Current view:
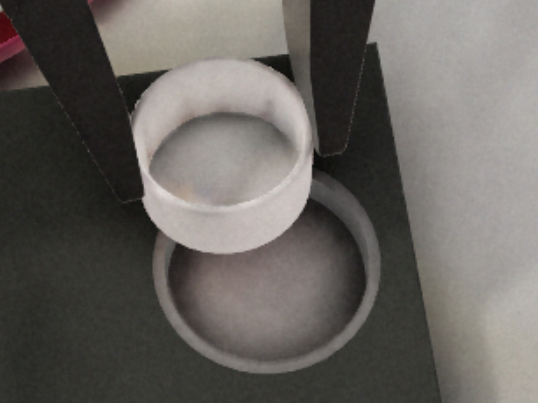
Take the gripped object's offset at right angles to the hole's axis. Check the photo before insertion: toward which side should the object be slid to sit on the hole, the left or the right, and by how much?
The right, 6 mm

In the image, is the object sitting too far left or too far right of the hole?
Left

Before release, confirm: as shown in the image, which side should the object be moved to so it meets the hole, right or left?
Right

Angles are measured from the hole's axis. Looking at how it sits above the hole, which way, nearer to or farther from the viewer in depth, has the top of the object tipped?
Away from the viewer

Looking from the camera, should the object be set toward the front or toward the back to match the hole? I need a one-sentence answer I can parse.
It should be set toward the front.

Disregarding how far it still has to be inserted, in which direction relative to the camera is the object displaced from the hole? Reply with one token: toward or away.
away

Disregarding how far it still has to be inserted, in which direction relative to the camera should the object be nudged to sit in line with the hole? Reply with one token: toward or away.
toward

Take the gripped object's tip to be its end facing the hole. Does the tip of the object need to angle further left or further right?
Further left

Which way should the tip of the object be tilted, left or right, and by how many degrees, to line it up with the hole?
Left, 2 degrees

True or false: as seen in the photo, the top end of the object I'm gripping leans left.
True
